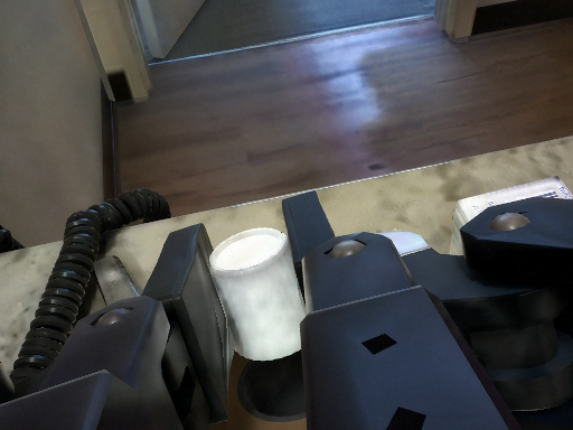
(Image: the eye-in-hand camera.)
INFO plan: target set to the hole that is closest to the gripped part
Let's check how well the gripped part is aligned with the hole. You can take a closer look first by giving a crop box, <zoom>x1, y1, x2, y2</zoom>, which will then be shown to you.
<zoom>140, 130, 440, 430</zoom>
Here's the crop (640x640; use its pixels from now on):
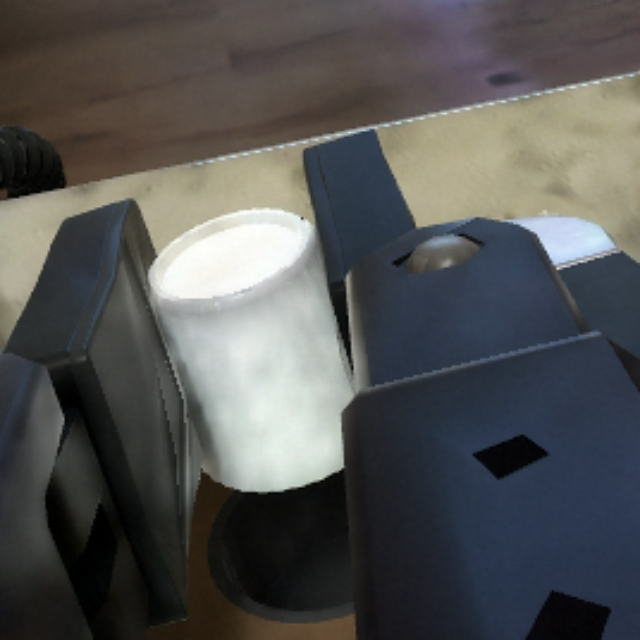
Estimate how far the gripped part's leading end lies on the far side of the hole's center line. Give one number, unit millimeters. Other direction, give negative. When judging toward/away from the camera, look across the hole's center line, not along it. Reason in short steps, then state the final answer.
Leading end at [292, 427], hole at [325, 523]
Gap along the axis ≈ 7.9 mm
Pushed straight in, it lands at [315, 489]
Its miss has a component of 35.3 px further from the camera
Scale that way ≈ 7.48 px/mm
Offset = 35.3 / 7.48 = 4.7 mm
Answer: 4.7
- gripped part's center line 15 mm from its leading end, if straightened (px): [245, 299]
